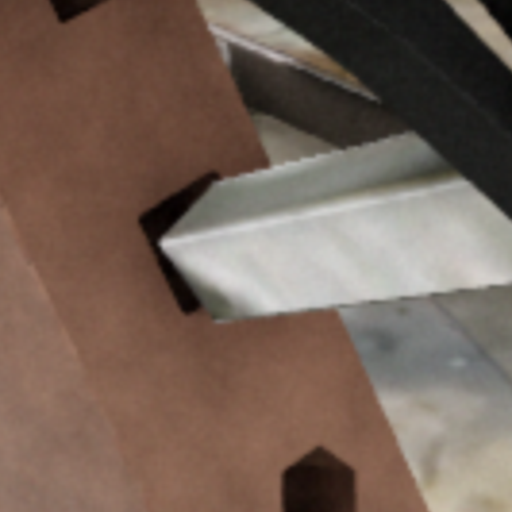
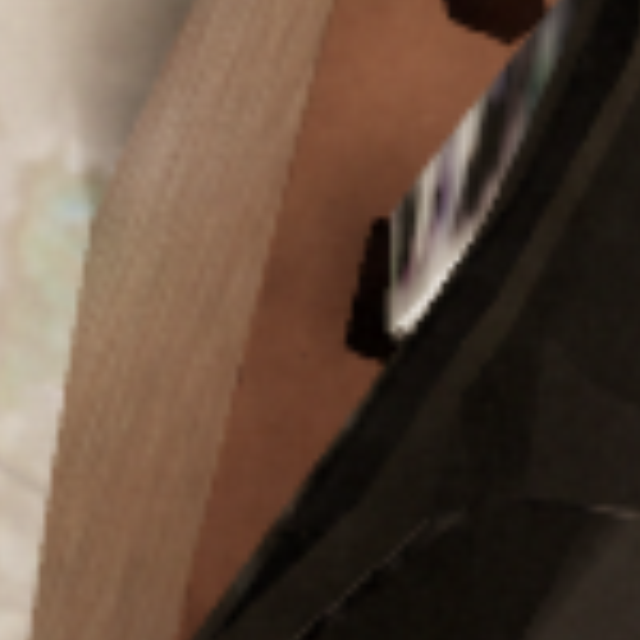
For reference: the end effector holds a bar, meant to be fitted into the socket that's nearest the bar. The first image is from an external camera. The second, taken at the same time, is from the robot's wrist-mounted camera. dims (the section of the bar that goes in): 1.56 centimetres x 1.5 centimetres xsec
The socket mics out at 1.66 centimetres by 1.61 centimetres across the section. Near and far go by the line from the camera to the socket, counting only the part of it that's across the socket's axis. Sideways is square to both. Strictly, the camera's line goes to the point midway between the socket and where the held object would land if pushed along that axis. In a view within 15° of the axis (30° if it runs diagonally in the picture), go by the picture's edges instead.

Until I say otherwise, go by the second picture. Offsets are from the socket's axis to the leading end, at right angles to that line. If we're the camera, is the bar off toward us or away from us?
away from us

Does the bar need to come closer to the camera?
Yes.

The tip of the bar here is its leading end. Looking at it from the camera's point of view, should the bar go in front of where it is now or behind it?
front

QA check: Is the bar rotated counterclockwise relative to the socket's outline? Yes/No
Yes
